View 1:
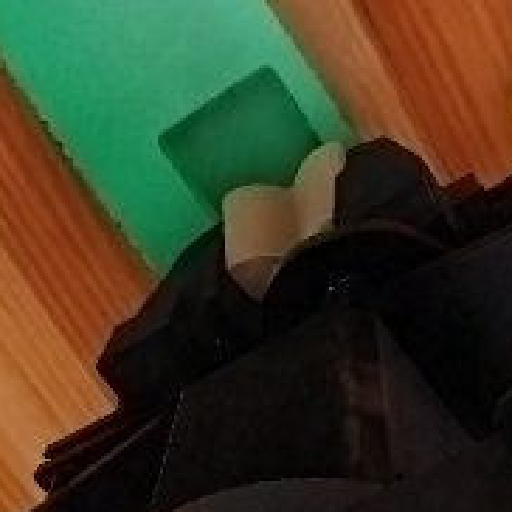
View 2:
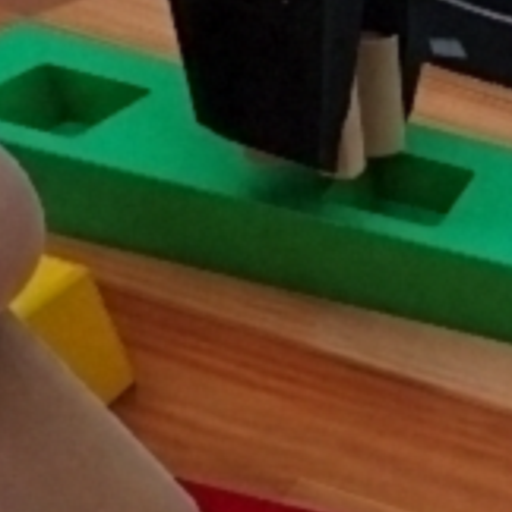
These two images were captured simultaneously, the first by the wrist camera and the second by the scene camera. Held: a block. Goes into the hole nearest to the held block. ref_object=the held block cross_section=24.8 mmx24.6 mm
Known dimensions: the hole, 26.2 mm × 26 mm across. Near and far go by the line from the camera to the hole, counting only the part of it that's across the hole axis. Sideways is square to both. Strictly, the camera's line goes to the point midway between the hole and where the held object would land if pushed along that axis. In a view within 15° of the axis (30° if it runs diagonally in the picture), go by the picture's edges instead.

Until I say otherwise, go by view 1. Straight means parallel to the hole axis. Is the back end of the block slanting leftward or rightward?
It slants leftward.
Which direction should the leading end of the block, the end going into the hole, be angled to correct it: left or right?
left
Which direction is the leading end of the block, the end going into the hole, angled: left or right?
right
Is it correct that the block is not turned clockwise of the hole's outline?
No
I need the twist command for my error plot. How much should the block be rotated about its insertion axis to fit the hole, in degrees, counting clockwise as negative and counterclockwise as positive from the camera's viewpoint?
3.9°
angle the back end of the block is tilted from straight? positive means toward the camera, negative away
-6.8°
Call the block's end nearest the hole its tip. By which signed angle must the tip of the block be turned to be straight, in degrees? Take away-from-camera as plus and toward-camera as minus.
+6.8°
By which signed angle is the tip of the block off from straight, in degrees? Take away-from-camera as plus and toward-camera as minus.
-6.8°
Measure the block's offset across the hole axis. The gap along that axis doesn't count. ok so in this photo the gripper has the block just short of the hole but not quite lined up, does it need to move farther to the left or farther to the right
farther to the left
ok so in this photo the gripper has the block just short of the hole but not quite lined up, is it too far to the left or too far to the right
too far to the right
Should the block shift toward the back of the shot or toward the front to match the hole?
Toward the front
